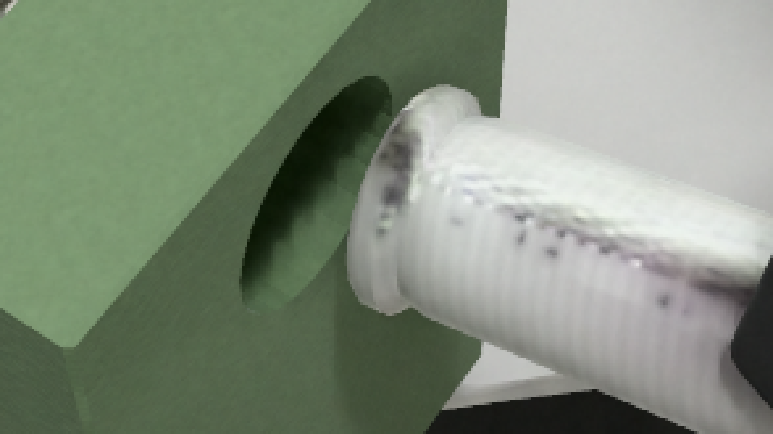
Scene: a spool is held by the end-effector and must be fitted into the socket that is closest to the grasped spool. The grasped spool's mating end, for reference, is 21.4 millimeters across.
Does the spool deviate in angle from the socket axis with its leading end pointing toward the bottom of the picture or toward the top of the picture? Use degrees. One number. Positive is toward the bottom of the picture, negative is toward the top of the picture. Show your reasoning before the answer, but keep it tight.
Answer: Leading end at x=399, y=192
30 mm back along its center line: x=723, y=315
If it were straight, that would be at x=706, y=356
The difference has a component of 44.2 px toward the top of the picture
At about 11.94 px/mm, that's 44.2 / 11.94 = 3.7 mm
Its rear end leans asin(3.7 / 30) = 7° that way, so its leading end points toward the bottom of the picture
=> 7

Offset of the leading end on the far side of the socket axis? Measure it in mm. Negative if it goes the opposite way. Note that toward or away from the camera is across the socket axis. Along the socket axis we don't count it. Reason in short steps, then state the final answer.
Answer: Leading end at x=399, y=192, socket at x=318, y=196
Gap along the axis ≈ 2.5 mm
Pushed straight in, it lands at x=375, y=180
Its miss has a component of 42.4 px further from the camera
Scale that way ≈ 3.65 px/mm
Offset = 42.4 / 3.65 = 11.6 mm
=> 11.6

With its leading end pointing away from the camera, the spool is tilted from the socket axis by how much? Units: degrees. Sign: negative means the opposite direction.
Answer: 2

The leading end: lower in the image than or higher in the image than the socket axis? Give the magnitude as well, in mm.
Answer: 3.7 mm higher

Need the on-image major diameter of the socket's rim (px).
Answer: 269

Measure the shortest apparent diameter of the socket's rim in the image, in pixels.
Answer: 90

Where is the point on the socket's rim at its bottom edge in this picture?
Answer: x=254, y=314

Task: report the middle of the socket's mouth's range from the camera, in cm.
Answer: 17.2 cm

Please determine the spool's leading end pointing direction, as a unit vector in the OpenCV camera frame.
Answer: [-0.80, -0.30, 0.52]

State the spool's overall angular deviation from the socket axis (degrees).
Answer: 7
